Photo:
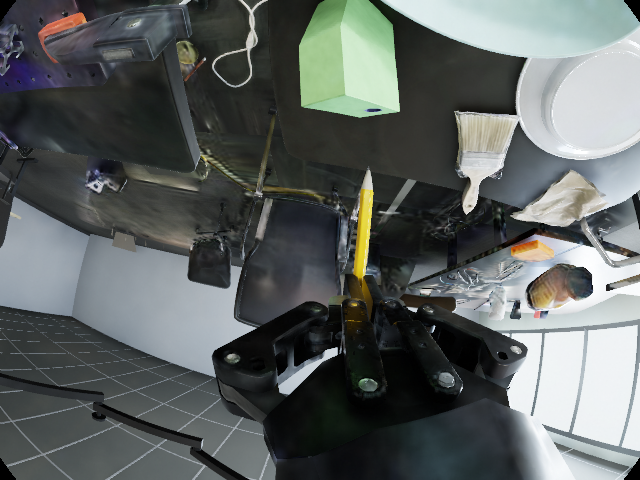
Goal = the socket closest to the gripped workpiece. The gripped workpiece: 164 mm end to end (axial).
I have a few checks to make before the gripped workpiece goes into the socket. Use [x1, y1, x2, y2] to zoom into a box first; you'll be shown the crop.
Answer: [290, 80, 420, 210]
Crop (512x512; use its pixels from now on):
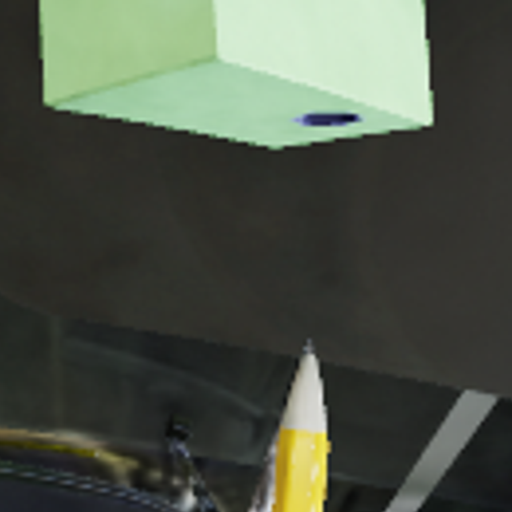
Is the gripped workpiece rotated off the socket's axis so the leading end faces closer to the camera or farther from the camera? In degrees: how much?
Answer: 0°
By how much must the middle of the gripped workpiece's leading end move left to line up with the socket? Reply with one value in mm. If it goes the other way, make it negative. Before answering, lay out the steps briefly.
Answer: Leading end at (310, 337), socket at (327, 119)
Gap along the axis ≈ 31.7 mm
Pushed straight in, it lands at (300, 125)
Its miss has a component of 27.6 px left
Scale that way ≈ 6.96 px/mm
Offset = 27.6 / 6.96 = 4.0 mm
Answer: -4.0
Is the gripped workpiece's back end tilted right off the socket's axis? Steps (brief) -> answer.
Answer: Leading end at (310, 337)
20 mm back along its center line: (300, 472)
If it were straight, that would be at (313, 473)
The difference has a component of 13.4 px left
At about 6.73 px/mm, that's 13.4 / 6.73 = 2.0 mm
Its back end leans asin(2.0 / 20) = 6° that way, so its leading end points right
Answer: No
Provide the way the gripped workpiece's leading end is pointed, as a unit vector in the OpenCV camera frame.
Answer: [0.05, -0.96, -0.29]
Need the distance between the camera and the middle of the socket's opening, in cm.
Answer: 15.5 cm
